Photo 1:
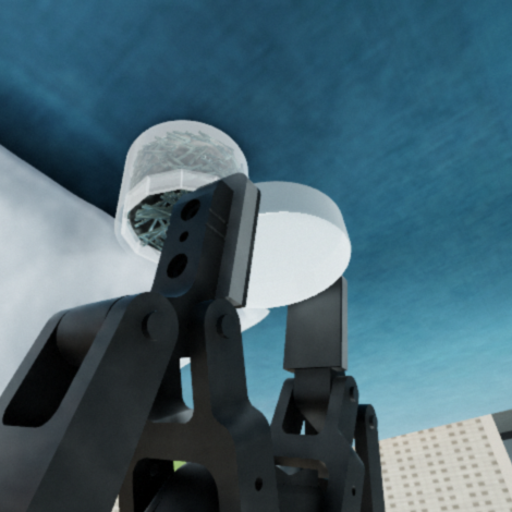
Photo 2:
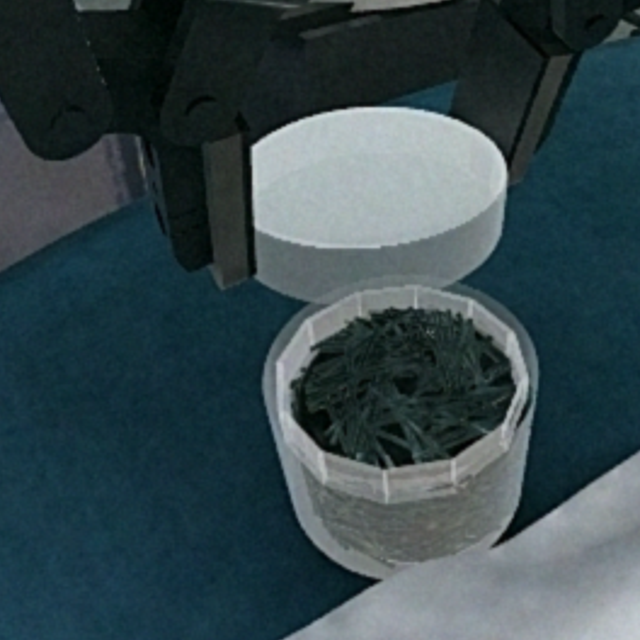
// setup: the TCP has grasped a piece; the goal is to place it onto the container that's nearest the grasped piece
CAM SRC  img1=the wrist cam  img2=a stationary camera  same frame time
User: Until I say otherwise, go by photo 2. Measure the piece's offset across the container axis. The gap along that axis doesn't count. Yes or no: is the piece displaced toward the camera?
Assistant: No

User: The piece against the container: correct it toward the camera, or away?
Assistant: toward the camera

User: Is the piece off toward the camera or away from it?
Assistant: away

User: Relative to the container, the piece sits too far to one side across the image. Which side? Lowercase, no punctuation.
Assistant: left

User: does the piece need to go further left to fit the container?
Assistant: no

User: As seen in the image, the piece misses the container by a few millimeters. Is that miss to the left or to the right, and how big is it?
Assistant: To the left, 5.1 mm
